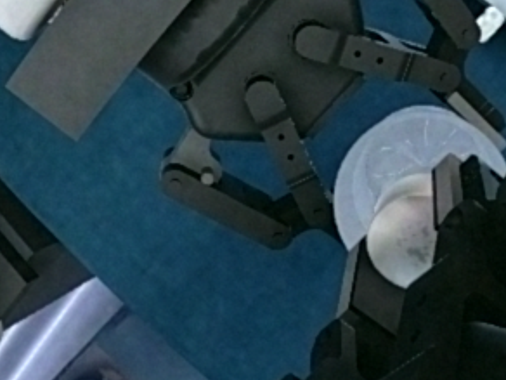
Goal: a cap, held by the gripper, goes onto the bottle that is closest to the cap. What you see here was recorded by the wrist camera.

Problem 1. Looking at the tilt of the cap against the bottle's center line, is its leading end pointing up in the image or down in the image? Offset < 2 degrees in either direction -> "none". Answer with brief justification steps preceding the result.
Leading end at (424, 221)
10 mm back along its center line: (422, 237)
If it were straight, that would be at (424, 227)
The difference has a component of 9.4 px down in the image
At about 3.53 px/mm, that's 9.4 / 3.53 = 2.7 mm
Its rear end leans asin(2.7 / 10) = 16° that way, so its leading end points up in the image
Final answer: up
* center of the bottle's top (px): (424, 216)
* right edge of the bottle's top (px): (475, 216)
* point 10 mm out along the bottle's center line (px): (424, 222)
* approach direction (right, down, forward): [0.01, -0.10, 0.99]
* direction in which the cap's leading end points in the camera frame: [0.08, -0.36, 0.93]
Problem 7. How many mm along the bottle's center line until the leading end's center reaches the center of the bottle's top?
Can't tell exactly when looking along the axis: roughly 2 to 24 mm. A side view would help.
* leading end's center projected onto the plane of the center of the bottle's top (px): (424, 216)
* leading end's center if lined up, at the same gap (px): (424, 221)
